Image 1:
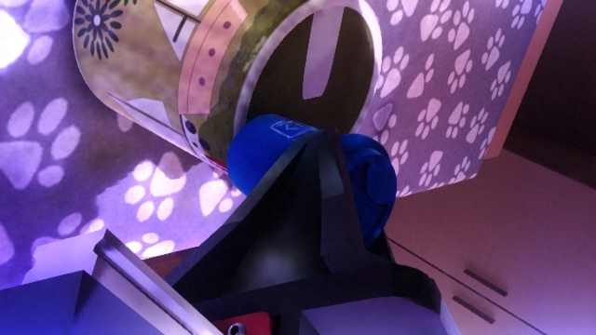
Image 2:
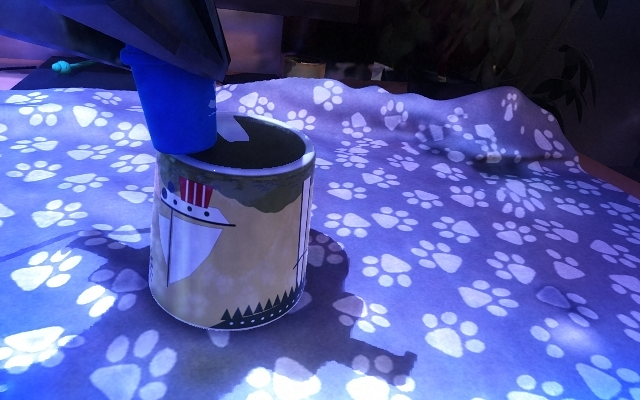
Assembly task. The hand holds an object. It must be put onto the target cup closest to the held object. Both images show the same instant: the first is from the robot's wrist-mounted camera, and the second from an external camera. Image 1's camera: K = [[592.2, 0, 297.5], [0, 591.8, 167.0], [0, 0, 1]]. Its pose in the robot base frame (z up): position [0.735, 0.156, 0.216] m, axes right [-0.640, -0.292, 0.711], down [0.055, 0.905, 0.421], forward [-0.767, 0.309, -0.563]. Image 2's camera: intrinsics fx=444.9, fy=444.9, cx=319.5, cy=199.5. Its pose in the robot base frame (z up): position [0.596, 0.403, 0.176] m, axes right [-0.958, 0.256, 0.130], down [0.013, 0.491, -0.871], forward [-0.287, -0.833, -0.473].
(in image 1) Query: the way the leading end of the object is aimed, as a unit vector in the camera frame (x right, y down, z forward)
[-0.64, -0.36, 0.68]
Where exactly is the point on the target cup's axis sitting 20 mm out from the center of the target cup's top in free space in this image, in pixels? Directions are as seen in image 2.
[240, 100]
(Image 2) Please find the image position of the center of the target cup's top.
[239, 139]
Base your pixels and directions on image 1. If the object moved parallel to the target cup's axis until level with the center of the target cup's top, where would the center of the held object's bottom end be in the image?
[249, 147]
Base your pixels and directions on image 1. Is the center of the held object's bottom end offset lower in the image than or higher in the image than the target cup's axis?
lower
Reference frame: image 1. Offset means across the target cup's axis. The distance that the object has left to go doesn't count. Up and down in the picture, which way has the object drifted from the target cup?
Down
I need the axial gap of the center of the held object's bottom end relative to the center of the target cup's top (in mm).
4.5
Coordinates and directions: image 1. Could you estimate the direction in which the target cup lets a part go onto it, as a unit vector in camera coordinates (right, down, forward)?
[-0.71, -0.42, 0.56]
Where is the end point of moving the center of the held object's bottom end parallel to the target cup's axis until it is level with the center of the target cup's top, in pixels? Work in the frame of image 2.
[186, 154]
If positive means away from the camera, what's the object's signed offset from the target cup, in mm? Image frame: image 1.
-18.2 mm
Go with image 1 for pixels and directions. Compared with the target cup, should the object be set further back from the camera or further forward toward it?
Further back
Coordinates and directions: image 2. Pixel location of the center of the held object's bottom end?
[186, 144]
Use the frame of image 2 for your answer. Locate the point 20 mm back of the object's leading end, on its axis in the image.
[178, 99]
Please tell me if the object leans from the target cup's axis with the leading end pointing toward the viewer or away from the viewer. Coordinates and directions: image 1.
away
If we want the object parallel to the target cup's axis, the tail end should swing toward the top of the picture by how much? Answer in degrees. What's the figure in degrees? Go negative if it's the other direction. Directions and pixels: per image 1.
-1
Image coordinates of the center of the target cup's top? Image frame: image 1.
[314, 97]
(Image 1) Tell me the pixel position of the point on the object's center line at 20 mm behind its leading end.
[299, 175]
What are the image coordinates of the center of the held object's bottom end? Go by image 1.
[259, 152]
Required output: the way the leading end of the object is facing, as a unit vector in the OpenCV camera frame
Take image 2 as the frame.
[0.01, 0.89, 0.45]
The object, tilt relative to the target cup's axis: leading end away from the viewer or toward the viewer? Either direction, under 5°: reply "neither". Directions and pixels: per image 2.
neither
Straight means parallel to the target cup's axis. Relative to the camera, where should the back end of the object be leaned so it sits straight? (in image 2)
Toward the camera
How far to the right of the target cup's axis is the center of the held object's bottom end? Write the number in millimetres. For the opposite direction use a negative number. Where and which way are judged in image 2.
-23.9
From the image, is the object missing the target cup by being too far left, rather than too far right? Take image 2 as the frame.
Yes
